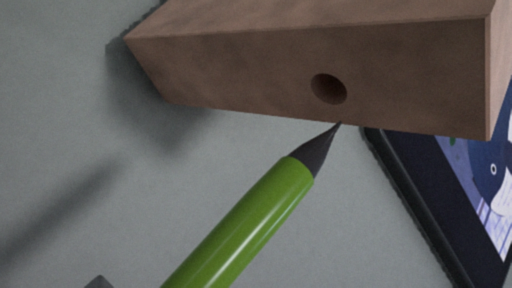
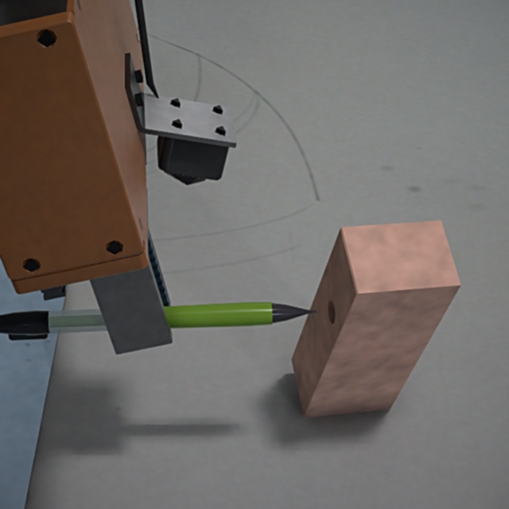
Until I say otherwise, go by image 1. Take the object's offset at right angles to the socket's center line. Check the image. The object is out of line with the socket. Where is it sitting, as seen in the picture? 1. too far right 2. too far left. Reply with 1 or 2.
1

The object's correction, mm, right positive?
-7 mm

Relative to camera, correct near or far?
Far

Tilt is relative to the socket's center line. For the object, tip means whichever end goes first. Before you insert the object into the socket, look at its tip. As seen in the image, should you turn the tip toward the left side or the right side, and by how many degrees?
The left side, 8 degrees
